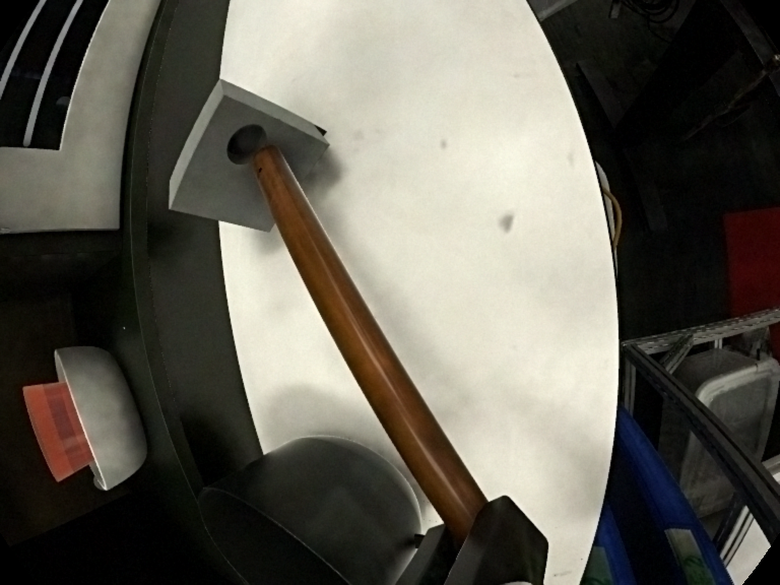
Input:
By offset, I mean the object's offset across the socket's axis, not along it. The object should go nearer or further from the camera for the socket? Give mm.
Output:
Nearer, 10.0 mm.
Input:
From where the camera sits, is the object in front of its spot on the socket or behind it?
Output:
behind
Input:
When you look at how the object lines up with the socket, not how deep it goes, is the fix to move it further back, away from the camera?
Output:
No
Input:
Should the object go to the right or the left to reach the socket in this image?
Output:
The left
